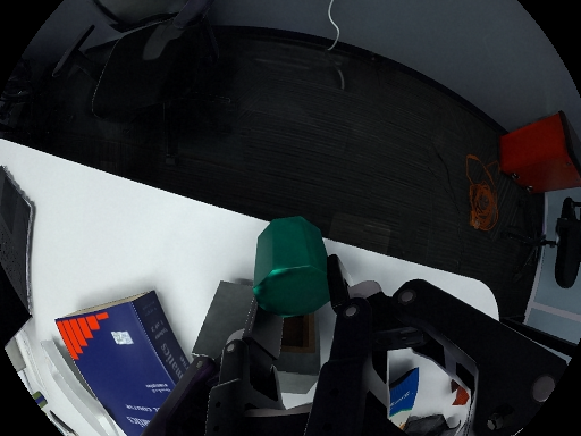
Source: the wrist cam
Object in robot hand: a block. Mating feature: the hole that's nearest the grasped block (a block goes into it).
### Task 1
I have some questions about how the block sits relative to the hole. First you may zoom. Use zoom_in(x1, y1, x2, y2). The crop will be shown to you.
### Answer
zoom_in(180, 220, 390, 430)
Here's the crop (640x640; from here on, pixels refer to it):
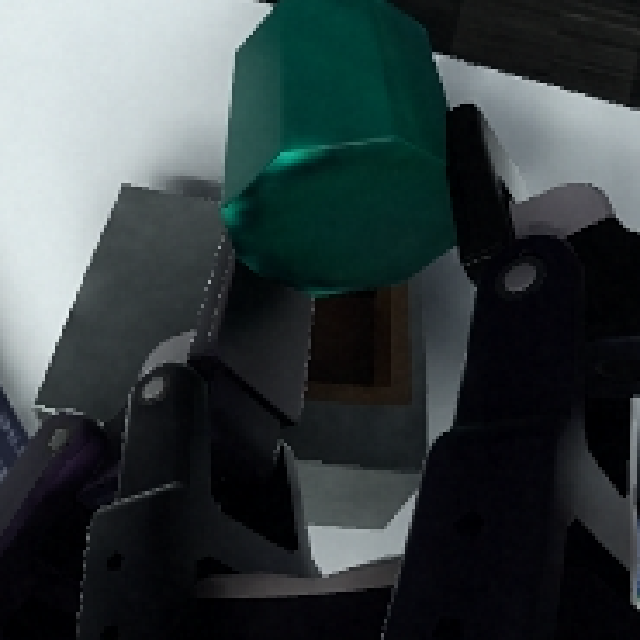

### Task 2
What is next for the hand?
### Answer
Tilt the block's tail end 12.8° right and 7.4° away from the camera, pivoting on its leading end. Turn it 7.1° clockwise, as seen from its tail end. Move the block 3.7 mm left and 1.0 mm away from the camera. Then guide it straight in.

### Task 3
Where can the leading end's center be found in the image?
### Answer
(348, 206)

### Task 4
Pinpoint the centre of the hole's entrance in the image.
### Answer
(308, 305)

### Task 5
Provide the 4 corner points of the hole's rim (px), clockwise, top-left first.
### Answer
(240, 228), (391, 249), (391, 390), (210, 366)

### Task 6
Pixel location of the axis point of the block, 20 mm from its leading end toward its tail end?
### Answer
(338, 136)

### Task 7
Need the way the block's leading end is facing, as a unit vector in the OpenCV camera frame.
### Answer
[0.10, 0.83, 0.55]

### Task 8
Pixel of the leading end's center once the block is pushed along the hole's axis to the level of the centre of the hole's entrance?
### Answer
(323, 312)
